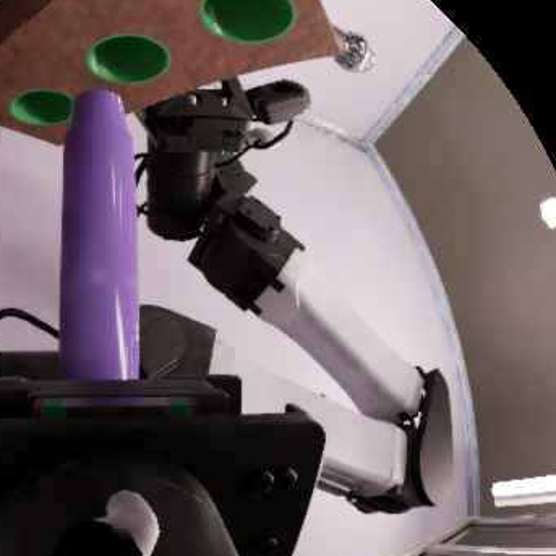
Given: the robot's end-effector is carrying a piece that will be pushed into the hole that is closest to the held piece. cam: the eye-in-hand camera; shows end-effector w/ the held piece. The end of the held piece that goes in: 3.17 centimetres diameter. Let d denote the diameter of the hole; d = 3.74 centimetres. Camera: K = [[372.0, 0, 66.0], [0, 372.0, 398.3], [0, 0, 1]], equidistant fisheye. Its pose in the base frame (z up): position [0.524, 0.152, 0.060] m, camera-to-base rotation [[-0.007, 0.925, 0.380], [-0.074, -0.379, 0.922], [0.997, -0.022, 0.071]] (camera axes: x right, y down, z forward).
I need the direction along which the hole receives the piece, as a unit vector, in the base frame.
[-0.98, 0.21, 0.00]
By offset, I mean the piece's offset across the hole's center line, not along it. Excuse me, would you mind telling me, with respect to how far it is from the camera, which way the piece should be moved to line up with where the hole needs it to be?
Nearer the camera
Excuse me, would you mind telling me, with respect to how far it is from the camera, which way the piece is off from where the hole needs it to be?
Too far from the camera
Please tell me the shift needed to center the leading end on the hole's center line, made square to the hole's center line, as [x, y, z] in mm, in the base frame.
[-2.4, -11.1, 14.0]
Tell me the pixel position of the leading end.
[97, 102]
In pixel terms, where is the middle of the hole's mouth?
[128, 60]
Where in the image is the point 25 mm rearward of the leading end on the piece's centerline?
[98, 143]
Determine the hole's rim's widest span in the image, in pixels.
79
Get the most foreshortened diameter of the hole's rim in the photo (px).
46
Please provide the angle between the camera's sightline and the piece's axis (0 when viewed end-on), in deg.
53.3
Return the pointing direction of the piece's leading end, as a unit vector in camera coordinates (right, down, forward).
[0.01, -0.99, -0.16]
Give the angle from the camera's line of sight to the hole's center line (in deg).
48.3
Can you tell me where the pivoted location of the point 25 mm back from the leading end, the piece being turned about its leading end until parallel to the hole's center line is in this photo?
[99, 143]
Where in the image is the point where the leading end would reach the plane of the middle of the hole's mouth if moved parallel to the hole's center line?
[95, 71]
